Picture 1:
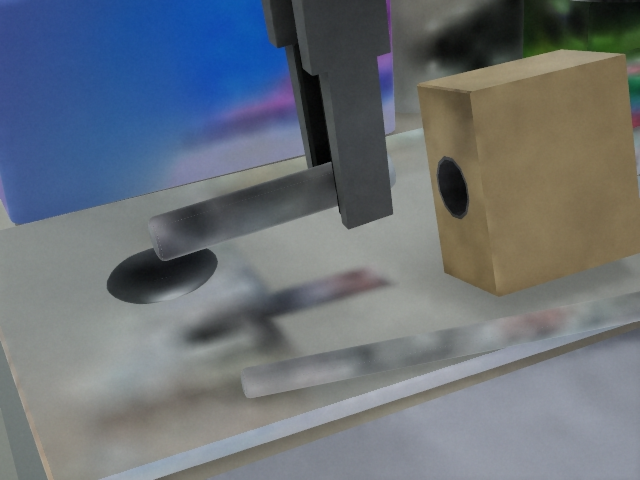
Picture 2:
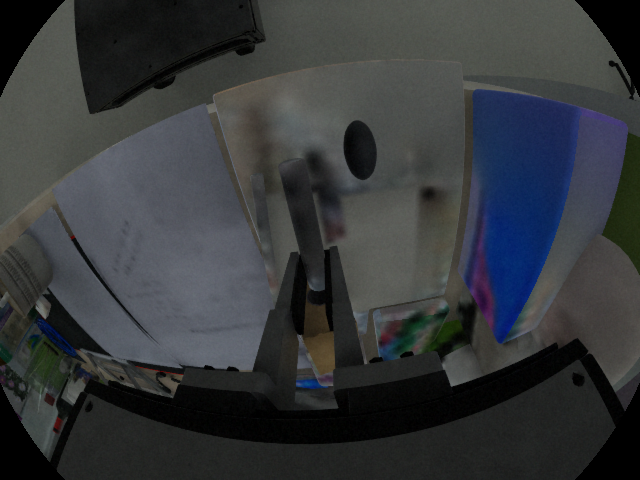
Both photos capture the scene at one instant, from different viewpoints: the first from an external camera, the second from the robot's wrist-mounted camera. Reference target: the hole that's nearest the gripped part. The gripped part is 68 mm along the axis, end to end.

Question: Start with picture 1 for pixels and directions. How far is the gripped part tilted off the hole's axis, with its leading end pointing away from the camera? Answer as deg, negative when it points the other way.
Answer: -3
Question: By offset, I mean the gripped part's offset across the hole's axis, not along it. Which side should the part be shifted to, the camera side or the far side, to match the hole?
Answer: The far side, 2.0 mm.
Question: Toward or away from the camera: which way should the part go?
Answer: Away from the camera
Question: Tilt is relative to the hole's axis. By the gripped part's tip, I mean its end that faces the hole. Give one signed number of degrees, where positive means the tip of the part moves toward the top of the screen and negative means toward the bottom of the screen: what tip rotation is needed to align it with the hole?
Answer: -3
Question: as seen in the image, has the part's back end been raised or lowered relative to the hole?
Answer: it's been lowered.
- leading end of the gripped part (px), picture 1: (388, 166)
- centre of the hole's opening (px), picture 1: (452, 187)
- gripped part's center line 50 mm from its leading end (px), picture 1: (217, 220)
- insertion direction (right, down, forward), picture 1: [0.91, -0.25, 0.33]
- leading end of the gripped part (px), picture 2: (319, 284)
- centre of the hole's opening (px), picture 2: (320, 294)
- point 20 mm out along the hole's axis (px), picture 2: (313, 271)
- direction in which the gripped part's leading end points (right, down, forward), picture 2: [0.18, 0.85, 0.50]
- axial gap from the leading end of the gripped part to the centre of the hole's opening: 18.2 mm
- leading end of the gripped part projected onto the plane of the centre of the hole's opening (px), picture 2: (325, 306)
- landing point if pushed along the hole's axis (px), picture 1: (446, 151)
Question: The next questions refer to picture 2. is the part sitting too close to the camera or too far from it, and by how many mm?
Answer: too close to the camera, 10.3 mm
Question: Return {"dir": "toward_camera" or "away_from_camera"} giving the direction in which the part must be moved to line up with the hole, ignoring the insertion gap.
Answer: {"dir": "away_from_camera"}
